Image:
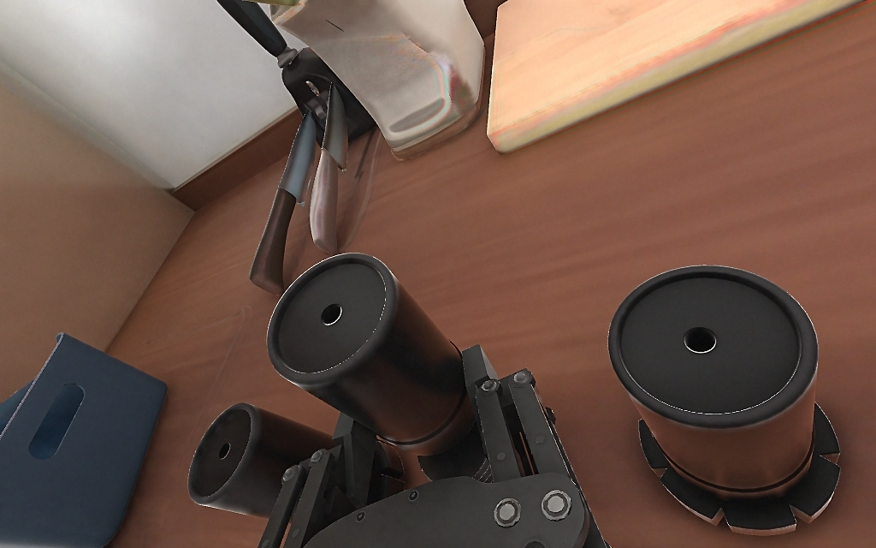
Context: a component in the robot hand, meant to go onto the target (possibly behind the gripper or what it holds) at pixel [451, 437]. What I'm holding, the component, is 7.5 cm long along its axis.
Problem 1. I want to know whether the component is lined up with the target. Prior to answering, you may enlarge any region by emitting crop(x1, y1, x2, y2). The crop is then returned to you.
crop(170, 228, 490, 548)
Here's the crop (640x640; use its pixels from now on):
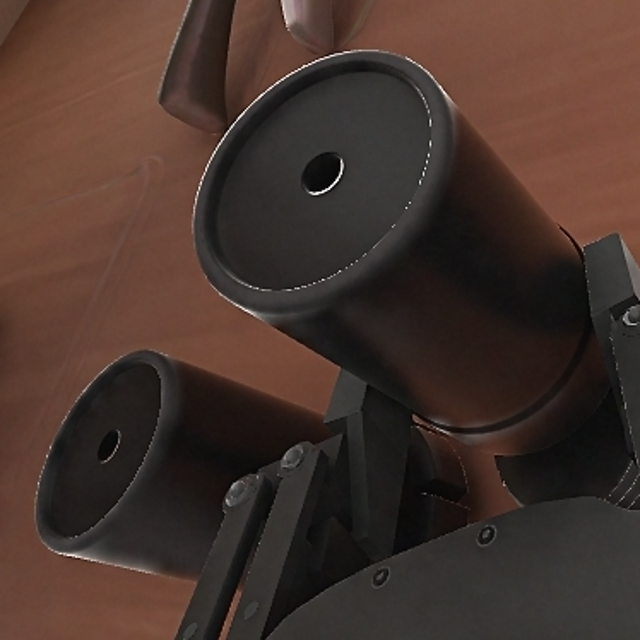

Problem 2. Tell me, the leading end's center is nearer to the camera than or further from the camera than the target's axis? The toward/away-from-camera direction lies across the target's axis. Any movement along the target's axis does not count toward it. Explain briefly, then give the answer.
Leading end at (520, 343), target at (562, 419)
Gap along the axis ≈ 10.7 mm
Pushed straight on, it lands at (548, 360)
Its miss has a component of 39.3 px further from the camera
Scale that way ≈ 3.95 px/mm
Offset = 39.3 / 3.95 = 9.9 mm
=> Further

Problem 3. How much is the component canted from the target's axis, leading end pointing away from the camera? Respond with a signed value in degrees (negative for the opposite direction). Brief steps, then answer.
Leading end at (520, 343)
50 mm back along its center line: (402, 242)
If it were straight, that would be at (352, 238)
The difference has a component of 39.2 px nearer to the camera
At about 3.84 px/mm, that's 39.2 / 3.84 = 10.2 mm
Its back end leans asin(10.2 / 50) = 12° that way, so its leading end points further from the camera
=> 12

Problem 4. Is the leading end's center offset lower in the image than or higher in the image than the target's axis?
Higher

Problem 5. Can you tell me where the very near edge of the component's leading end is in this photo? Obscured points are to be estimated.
(608, 394)

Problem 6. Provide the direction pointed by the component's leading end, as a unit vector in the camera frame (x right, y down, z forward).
[0.36, 0.55, 0.75]

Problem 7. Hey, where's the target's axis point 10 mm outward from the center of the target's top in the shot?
(535, 404)
